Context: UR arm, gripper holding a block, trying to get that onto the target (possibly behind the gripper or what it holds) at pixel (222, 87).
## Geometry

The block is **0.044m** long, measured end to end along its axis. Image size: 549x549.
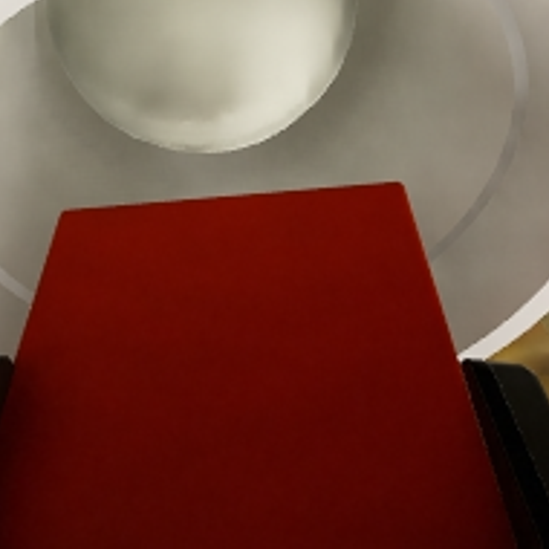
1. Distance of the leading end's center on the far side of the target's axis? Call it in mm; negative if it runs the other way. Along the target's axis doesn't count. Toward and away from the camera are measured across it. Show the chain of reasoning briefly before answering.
Leading end at (245, 299), target at (222, 87)
Gap along the axis ≈ 36.7 mm
Pushed straight on, it lands at (213, 140)
Its miss has a component of 49.9 px farther from the camera
Scale that way ≈ 4.18 px/mm
Offset = 49.9 / 4.18 = 11.9 mm
Final answer: +11.9
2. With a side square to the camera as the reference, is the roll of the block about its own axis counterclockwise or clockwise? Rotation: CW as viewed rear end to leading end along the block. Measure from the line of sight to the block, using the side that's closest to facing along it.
Counterclockwise
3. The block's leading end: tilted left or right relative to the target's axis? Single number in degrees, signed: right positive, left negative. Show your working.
Leading end at (245, 299)
30 mm back along its center line: (248, 527)
If it were straight, that would be at (291, 527)
The difference has a component of 41.9 px left
At about 9.09 px/mm, that's 41.9 / 9.09 = 4.6 mm
Its rear end leans asin(4.6 / 30) = 9° that way, so its leading end points right
Final answer: +9
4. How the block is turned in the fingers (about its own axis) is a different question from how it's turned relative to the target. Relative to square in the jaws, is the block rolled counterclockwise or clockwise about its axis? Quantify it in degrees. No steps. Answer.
Counterclockwise, 6 degrees
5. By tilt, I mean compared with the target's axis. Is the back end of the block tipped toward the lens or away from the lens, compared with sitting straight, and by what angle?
Toward the lens, 3°
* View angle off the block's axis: 53 degrees
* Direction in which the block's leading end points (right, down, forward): [0.03, -0.62, 0.79]
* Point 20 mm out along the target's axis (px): (241, 161)
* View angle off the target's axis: 36 degrees
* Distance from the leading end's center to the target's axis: 12.5 mm
